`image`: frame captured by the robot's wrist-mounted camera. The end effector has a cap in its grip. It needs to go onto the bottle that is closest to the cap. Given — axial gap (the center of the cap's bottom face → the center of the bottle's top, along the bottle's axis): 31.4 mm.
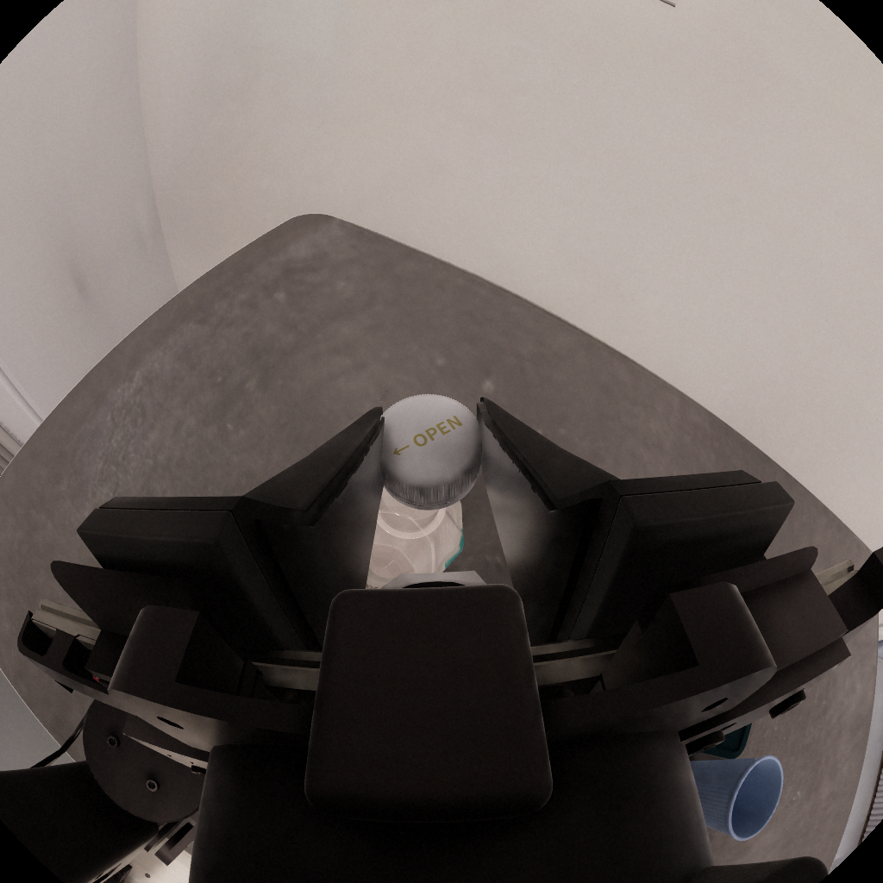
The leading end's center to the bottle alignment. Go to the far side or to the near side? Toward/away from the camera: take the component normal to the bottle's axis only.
far side

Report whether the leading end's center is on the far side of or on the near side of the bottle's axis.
near side

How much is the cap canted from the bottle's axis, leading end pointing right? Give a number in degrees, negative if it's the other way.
13

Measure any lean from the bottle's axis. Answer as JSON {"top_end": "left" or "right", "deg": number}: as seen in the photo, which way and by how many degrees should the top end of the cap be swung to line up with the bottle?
{"top_end": "right", "deg": 13}

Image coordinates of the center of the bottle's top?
[413, 488]

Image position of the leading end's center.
[428, 463]

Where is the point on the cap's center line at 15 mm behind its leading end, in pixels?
[426, 435]

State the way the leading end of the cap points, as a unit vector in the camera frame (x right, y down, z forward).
[0.02, 0.54, 0.84]

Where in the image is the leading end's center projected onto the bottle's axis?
[427, 447]

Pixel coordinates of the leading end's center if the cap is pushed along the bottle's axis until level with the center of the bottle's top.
[413, 502]
